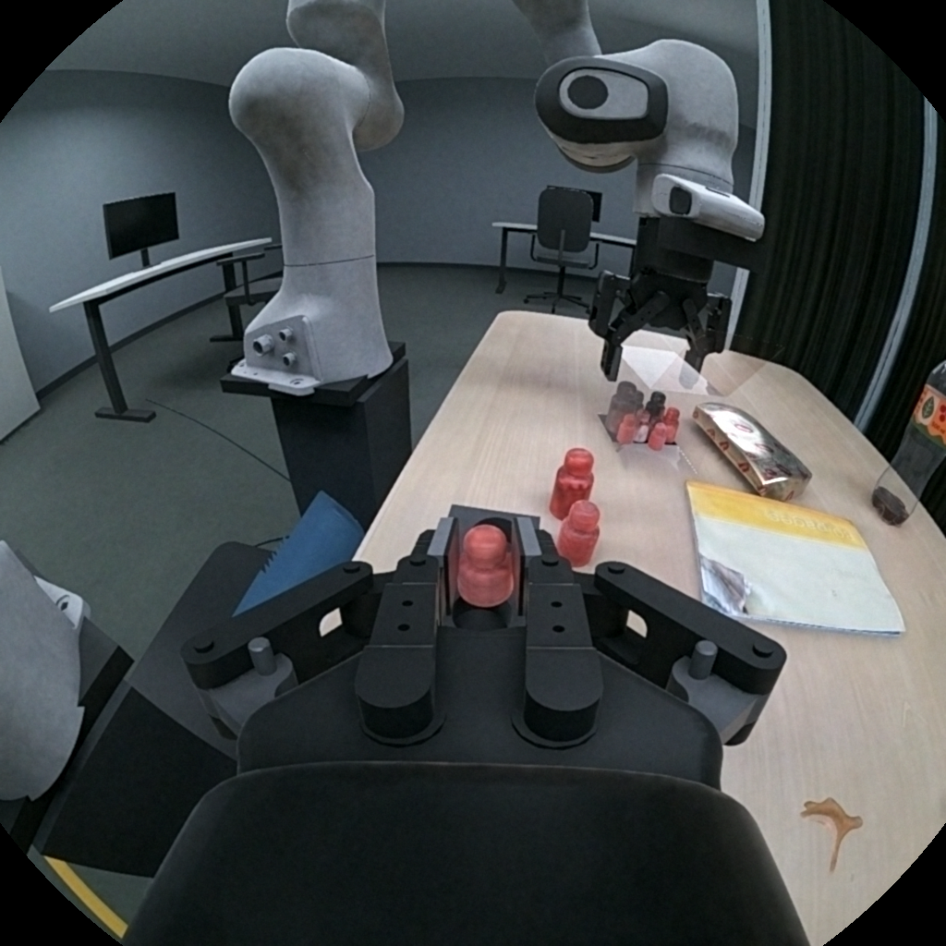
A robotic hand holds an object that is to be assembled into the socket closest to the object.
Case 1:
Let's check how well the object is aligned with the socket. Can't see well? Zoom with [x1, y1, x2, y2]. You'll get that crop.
[370, 510, 560, 700]
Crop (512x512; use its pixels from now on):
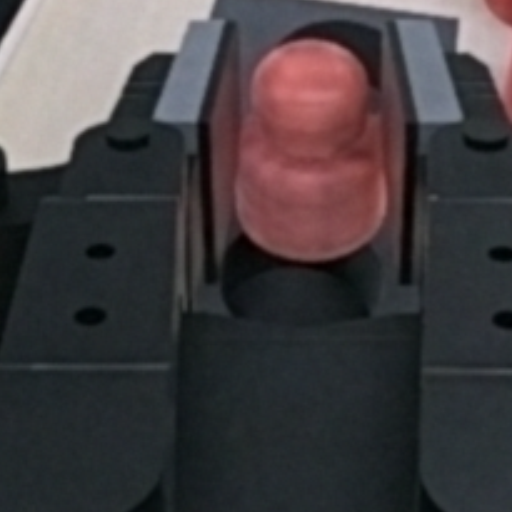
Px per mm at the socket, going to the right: 5.8
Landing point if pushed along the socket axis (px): (302,286)
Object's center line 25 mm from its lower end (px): (310,88)
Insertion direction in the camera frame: [-0.04, 0.80, 0.60]
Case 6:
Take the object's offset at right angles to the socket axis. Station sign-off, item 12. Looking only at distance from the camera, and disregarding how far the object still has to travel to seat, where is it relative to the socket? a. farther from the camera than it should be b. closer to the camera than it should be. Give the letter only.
b
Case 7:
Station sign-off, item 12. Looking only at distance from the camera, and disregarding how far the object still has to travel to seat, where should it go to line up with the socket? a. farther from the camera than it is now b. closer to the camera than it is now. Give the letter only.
a
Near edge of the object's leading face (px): (304,262)
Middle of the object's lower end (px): (310,205)
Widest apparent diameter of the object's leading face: 147 px
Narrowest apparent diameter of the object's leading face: 108 px
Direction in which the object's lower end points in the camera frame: [0.02, 0.84, 0.54]
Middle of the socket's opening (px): (301,278)
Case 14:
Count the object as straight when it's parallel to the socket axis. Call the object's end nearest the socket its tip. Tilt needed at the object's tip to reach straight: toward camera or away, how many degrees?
Away, 4°
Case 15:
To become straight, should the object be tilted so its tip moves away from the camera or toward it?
It should be tilted so its tip moves away from the camera.
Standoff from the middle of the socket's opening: 23.2 mm
